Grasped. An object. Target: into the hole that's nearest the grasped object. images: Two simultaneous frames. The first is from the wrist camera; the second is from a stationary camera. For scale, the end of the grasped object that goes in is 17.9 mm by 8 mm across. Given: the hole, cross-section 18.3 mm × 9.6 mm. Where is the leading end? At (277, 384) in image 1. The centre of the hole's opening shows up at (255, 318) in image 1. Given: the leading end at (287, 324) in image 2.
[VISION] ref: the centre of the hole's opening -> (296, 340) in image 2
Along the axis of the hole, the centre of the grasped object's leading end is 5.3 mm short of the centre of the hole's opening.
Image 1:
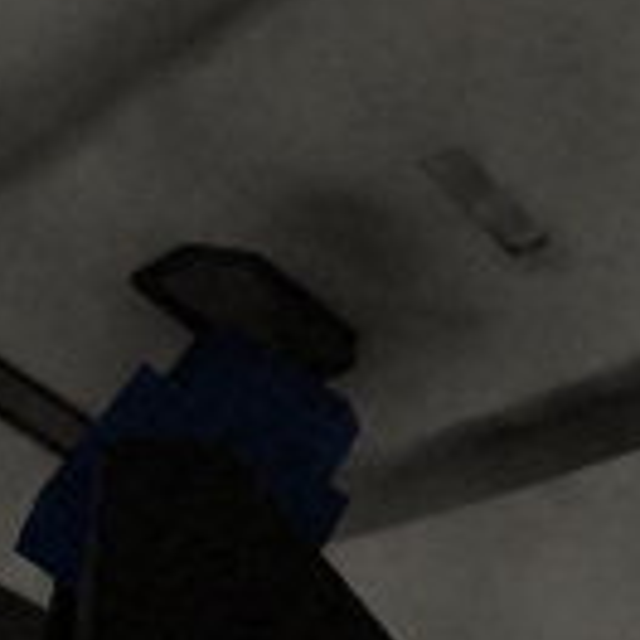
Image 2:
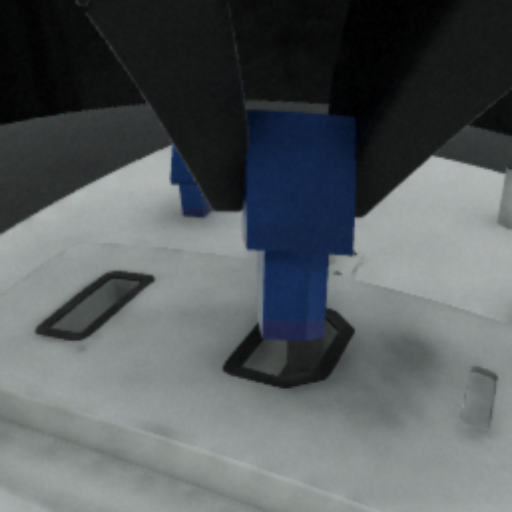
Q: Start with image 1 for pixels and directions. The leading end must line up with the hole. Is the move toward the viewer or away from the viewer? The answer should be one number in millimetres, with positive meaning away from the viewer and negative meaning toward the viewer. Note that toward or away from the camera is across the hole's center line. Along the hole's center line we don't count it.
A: -2.5

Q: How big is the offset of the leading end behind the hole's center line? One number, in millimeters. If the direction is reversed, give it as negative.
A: 2.5

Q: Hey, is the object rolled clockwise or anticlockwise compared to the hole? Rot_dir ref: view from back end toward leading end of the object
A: Anticlockwise

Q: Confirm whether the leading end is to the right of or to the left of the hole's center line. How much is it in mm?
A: Right, 3.5 mm

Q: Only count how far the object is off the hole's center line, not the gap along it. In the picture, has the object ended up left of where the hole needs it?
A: No

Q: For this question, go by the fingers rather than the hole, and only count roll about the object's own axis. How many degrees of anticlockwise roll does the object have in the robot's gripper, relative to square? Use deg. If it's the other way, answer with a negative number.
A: -2

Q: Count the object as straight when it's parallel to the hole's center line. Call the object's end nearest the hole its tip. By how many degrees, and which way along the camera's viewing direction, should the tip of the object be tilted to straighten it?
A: 8° toward the camera

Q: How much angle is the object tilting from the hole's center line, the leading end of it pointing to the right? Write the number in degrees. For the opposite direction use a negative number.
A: 17

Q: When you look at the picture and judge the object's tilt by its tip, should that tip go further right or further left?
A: The tip should go further left.
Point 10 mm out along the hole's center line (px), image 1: (235, 403)
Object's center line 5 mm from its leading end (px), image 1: (254, 419)
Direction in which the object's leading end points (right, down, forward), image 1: [0.43, -0.45, 0.78]
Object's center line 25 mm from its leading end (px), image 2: (290, 141)
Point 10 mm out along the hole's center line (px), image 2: (297, 281)
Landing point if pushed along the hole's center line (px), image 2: (287, 356)
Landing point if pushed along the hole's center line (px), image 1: (286, 340)

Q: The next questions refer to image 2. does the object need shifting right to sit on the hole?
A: yes

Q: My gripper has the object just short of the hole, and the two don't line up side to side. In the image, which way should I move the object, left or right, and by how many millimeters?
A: Right, 1.3 mm
